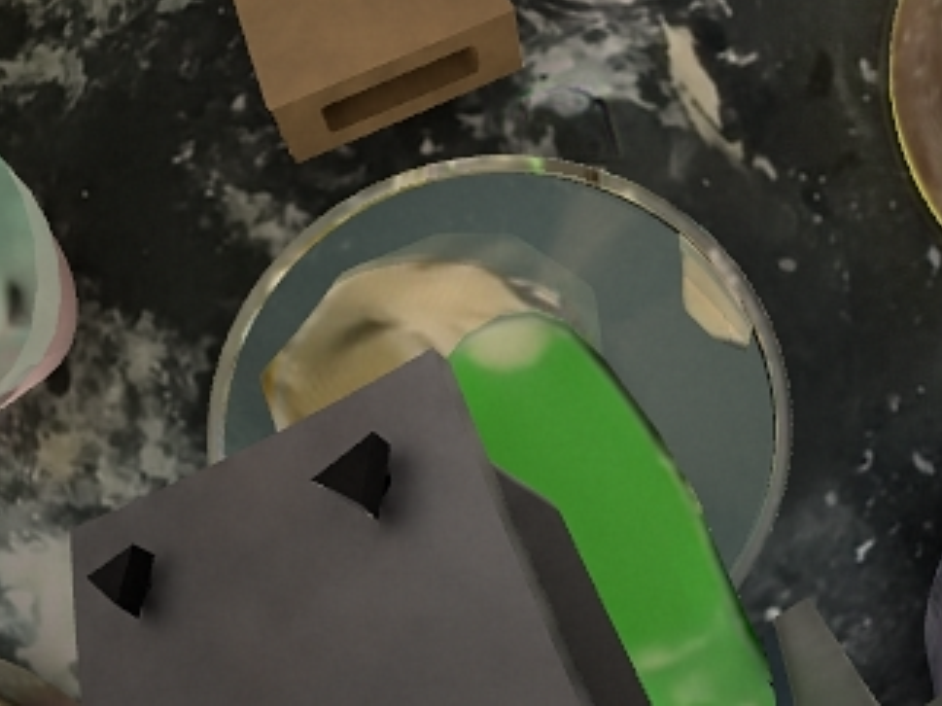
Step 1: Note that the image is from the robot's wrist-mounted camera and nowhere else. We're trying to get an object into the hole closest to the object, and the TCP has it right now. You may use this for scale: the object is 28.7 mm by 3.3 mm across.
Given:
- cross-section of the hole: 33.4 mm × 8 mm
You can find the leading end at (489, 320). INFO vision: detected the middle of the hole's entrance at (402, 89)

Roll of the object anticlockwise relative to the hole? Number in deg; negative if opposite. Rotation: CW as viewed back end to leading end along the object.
-3

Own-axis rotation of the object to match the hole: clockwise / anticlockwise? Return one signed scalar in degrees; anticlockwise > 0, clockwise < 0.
3

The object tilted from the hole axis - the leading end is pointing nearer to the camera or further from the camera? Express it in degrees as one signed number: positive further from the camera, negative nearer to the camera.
-9
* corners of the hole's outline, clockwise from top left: (318, 108), (475, 43), (481, 70), (330, 134)
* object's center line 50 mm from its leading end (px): (644, 597)
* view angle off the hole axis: 47°
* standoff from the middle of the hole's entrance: 53.6 mm
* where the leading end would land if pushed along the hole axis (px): (380, 100)
